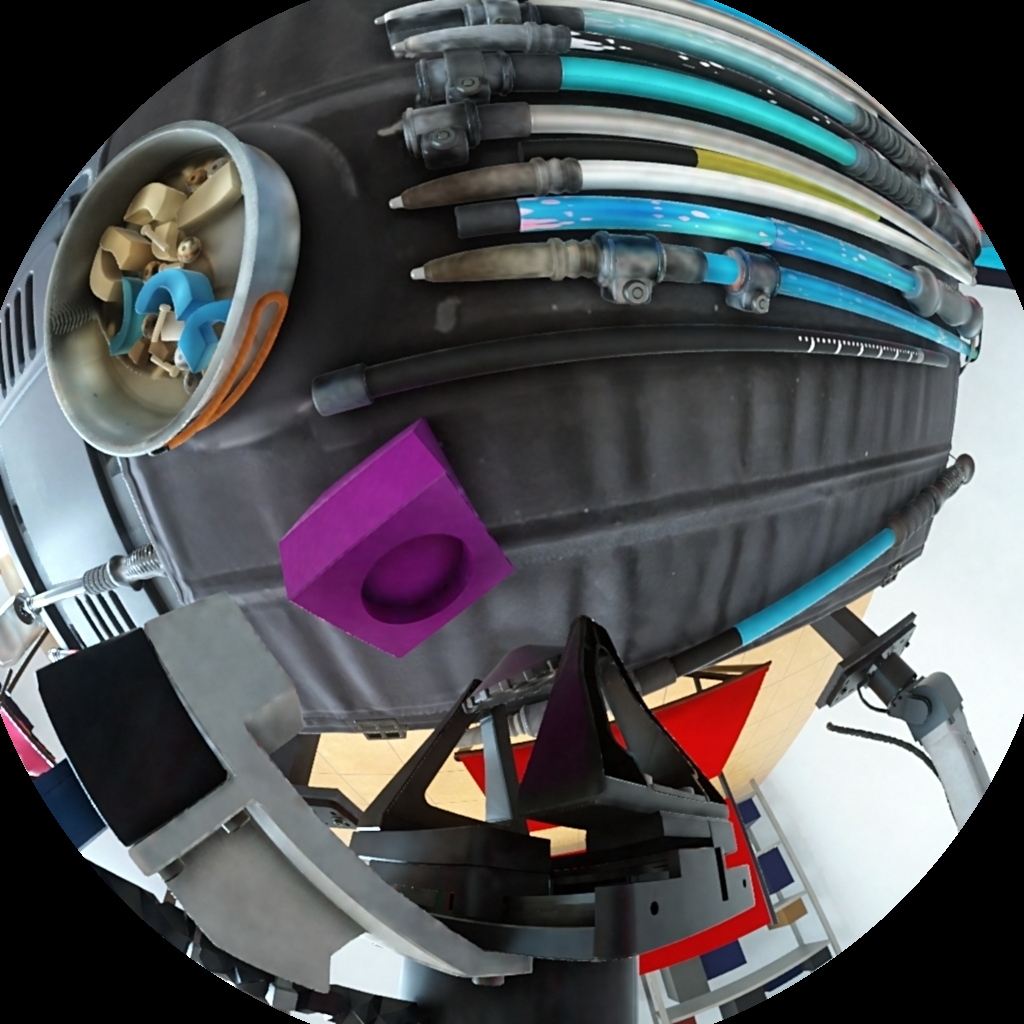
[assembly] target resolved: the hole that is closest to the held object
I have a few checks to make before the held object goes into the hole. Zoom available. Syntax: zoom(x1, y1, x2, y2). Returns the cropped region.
zoom(210, 430, 590, 810)
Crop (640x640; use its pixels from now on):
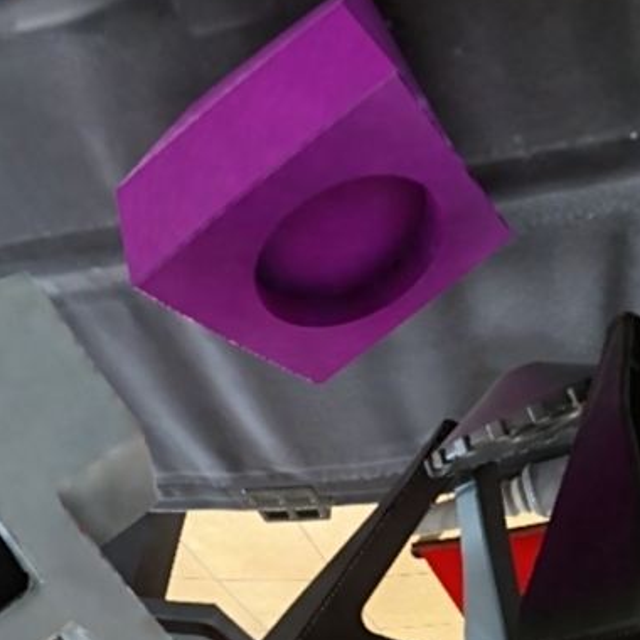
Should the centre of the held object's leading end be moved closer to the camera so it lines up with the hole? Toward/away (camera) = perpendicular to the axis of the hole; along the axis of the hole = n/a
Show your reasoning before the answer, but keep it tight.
Leading end at (520, 371), hole at (353, 258)
Gap along the axis ≈ 30.5 mm
Pushed straight in, it lands at (452, 278)
Its miss has a component of 70.2 px farther from the camera
Scale that way ≈ 2.56 px/mm
Offset = 70.2 / 2.56 = 27.4 mm
Answer: Yes
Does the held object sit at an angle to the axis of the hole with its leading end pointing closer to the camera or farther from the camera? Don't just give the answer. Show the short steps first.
If it were straight, the held object would be seen about 67° from end-on
It's seen about 79° from end-on
Its tail end leans 79 - 67 = 12° farther from the camera, so its leading end points closer to the camera
Answer: Closer
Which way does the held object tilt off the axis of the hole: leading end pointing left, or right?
Right
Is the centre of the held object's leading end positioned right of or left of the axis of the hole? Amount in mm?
16.6 mm right
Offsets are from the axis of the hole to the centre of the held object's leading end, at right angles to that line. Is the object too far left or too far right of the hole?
right
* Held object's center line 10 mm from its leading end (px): (538, 411)
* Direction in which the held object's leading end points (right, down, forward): [-0.39, -0.77, 0.51]
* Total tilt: 16°
